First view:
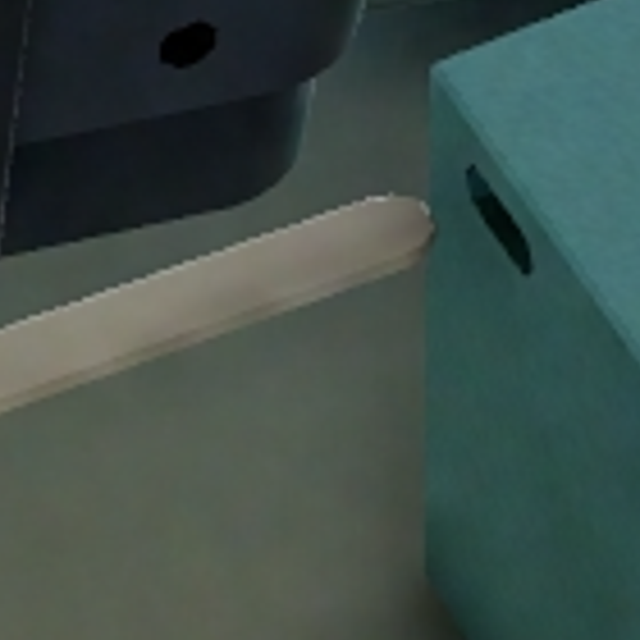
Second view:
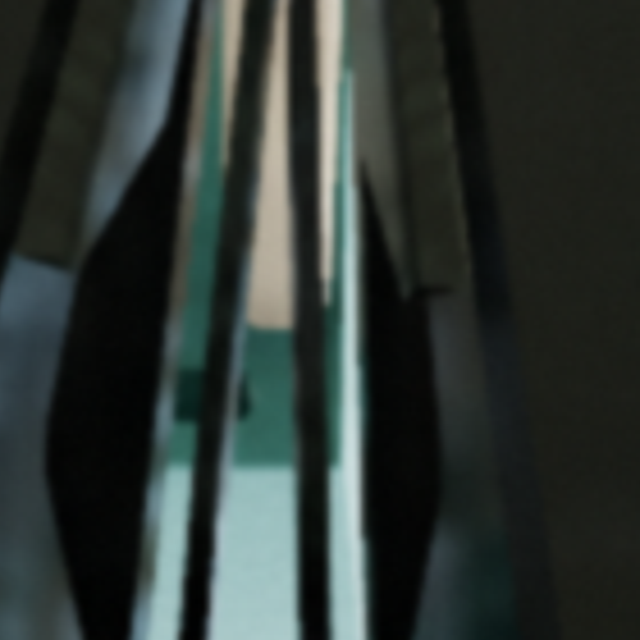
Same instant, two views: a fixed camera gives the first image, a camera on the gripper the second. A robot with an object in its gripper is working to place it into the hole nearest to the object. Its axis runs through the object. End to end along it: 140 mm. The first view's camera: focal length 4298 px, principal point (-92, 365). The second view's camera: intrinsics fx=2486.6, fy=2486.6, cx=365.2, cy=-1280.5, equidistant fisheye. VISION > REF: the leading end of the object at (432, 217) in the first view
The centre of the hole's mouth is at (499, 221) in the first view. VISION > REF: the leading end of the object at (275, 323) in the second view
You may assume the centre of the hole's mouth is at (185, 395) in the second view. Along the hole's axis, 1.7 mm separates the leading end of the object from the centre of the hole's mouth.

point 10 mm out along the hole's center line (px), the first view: (351, 280)
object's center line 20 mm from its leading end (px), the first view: (132, 324)
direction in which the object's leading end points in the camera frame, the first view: [0.94, -0.33, 0.12]
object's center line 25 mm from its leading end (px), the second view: (281, 62)
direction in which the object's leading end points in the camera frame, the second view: [-0.03, 0.95, 0.32]
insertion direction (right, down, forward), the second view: [0.04, 0.94, 0.35]
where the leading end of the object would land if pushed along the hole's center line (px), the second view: (277, 338)
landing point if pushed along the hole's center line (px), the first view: (457, 207)

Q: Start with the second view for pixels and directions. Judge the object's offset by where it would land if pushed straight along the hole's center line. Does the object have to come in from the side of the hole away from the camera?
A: Yes

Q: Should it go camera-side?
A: Yes.

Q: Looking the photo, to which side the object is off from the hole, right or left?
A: Right

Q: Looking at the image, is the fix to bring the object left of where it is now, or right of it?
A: The fix is to bring it left.

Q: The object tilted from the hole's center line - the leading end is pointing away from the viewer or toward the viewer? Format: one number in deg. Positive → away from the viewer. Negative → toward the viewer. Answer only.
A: -1.0

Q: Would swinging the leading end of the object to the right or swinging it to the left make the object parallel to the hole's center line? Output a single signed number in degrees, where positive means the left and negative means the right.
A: -4.2

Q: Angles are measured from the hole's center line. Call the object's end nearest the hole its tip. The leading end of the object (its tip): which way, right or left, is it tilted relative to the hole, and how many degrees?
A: Left, 4.2°
